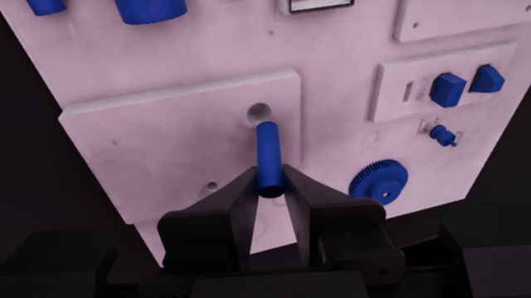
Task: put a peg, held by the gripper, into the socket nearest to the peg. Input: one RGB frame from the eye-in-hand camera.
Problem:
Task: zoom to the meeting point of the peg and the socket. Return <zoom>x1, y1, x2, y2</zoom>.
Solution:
<zoom>190, 50, 320, 180</zoom>
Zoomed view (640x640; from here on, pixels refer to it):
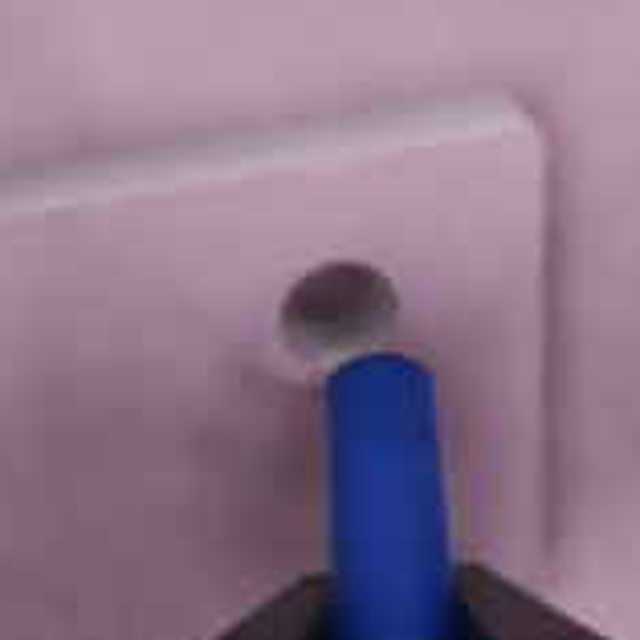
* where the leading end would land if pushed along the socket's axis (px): (368, 363)
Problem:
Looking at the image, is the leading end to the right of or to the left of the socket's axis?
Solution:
right
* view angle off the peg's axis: 48.5°
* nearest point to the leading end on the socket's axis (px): (350, 342)
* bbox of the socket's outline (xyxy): [279, 262, 398, 368]
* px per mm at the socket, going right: 7.0
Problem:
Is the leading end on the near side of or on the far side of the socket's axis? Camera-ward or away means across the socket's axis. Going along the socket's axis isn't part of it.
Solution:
far side
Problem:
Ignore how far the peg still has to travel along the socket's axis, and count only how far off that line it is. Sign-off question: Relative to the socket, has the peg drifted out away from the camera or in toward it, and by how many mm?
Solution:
Out away from the camera, 9.3 mm
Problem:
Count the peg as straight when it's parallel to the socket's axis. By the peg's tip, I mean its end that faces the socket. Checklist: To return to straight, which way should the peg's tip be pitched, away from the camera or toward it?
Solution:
The tip should be pitched 10.9° away from the camera.
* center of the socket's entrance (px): (339, 317)
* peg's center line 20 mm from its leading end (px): (386, 502)
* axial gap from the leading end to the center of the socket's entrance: 7.1 mm
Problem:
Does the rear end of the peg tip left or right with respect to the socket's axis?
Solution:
left
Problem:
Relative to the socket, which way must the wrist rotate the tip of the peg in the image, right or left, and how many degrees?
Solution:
Left, 15.0 degrees
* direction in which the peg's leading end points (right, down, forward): [-0.04, -0.80, 0.61]
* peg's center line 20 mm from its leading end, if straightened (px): (415, 471)
